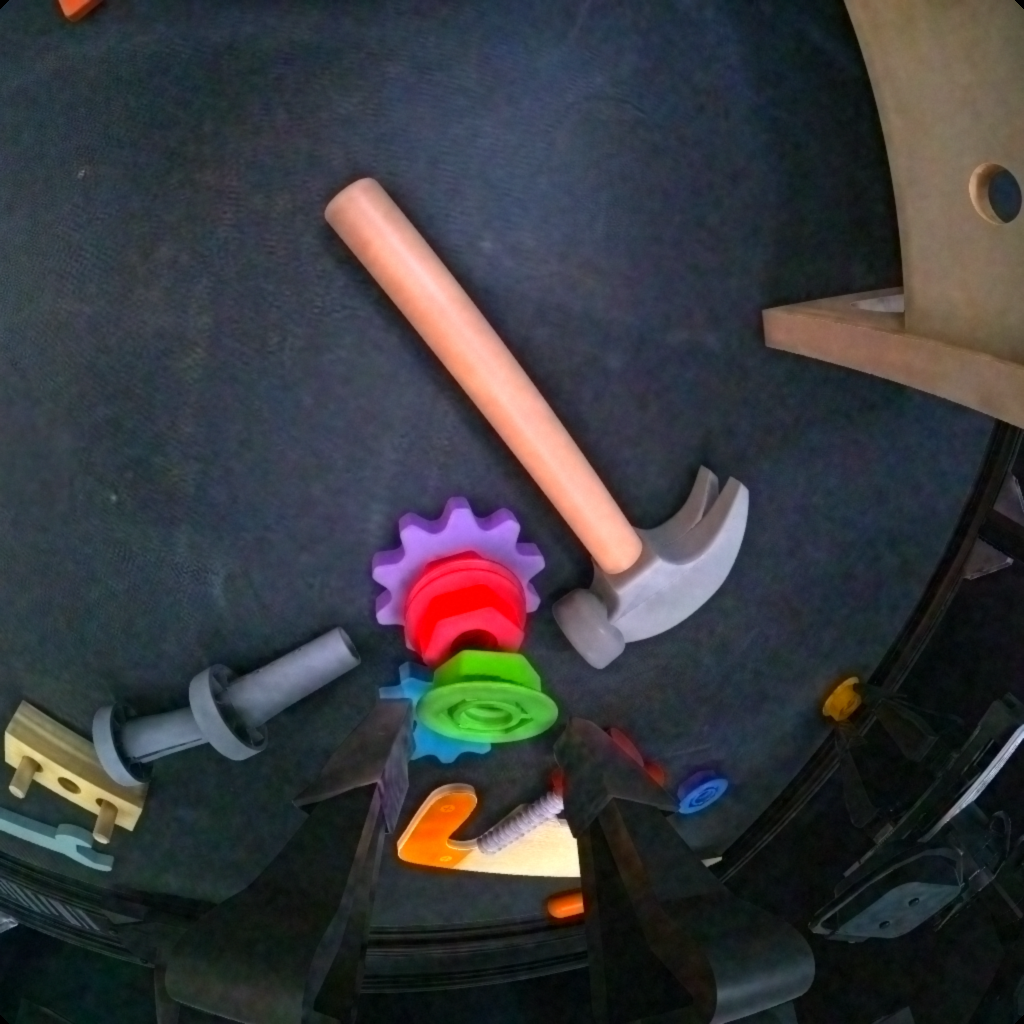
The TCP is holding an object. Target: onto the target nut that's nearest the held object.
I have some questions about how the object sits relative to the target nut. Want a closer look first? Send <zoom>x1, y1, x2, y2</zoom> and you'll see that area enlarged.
<zoom>370, 550, 580, 760</zoom>
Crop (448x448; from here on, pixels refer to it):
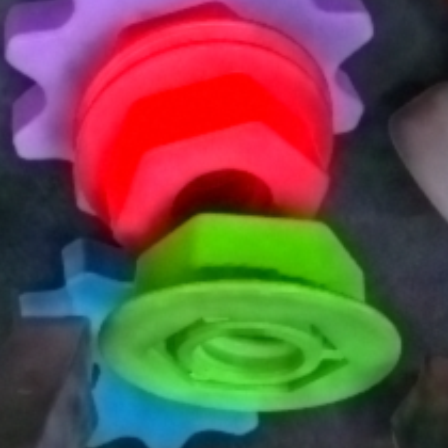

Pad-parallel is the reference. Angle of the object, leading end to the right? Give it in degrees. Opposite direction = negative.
1

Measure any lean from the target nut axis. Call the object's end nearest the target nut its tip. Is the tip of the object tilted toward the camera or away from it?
toward

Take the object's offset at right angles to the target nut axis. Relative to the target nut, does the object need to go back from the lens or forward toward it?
Forward toward the lens, 4.9 mm.

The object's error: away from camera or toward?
Away from the camera.

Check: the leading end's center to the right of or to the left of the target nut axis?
Right

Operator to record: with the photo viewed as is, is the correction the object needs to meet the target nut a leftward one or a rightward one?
Leftward

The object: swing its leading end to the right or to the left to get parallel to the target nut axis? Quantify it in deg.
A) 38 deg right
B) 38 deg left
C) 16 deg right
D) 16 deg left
D

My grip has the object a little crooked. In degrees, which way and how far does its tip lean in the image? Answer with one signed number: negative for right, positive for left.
-16°

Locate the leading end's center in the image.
(251, 266)

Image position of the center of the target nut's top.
(222, 211)

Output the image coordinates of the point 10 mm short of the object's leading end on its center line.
(249, 340)

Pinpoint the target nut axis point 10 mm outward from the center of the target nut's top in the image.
(238, 267)

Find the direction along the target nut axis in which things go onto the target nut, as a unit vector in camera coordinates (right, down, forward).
[-0.24, -0.41, 0.88]

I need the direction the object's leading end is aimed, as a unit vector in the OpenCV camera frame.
[-0.01, -0.67, 0.74]

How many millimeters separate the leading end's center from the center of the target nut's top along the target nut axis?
5.6 mm

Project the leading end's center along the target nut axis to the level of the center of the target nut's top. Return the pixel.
(242, 236)
